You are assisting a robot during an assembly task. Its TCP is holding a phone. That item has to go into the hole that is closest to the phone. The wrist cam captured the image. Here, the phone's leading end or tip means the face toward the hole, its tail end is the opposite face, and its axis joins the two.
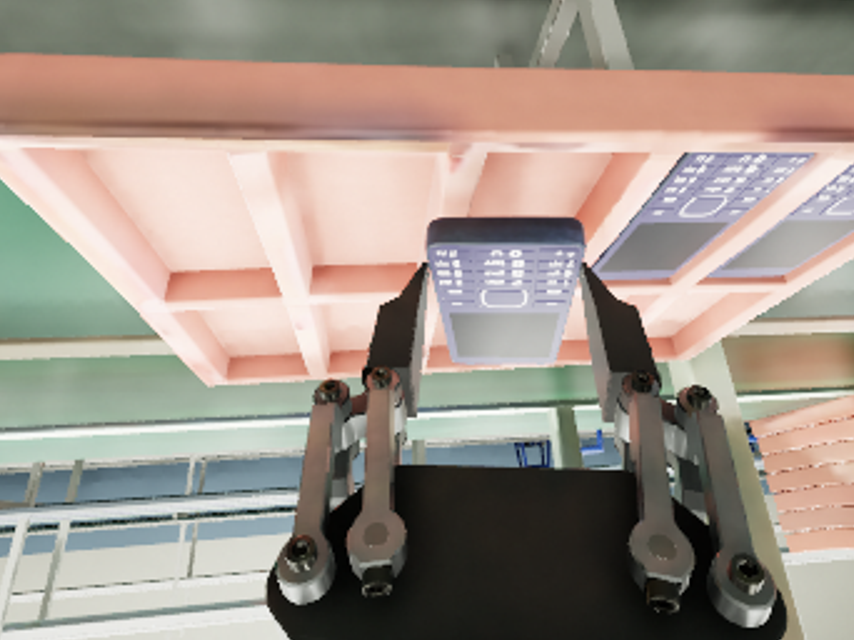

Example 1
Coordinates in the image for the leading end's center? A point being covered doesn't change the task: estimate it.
(503, 290)
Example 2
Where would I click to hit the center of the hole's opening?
(526, 237)
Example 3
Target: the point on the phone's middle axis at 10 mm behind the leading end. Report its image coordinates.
(503, 311)
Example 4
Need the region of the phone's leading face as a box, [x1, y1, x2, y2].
[431, 211, 578, 340]
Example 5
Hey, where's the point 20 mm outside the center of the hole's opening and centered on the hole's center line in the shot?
(532, 277)
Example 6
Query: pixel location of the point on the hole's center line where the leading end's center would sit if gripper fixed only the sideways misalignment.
(533, 288)
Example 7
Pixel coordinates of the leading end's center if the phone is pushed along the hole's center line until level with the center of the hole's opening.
(497, 239)
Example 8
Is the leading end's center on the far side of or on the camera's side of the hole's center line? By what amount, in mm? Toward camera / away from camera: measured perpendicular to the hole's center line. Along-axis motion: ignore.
Hard to tell from this view: probably between 7.0 mm to the camera's side and 5.0 mm to the far side. A closer look or another angle would help.
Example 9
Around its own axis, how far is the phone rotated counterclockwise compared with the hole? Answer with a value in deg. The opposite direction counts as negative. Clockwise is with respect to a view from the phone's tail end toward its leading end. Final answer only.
11
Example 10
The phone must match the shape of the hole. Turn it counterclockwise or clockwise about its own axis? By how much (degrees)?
Clockwise, 11°
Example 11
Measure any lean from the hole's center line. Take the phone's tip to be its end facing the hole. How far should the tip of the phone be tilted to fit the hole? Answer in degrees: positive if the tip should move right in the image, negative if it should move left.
-5°
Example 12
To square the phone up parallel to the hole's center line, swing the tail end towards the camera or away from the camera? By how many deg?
Away, 4°
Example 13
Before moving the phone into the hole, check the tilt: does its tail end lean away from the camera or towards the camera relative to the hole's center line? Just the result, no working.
Towards
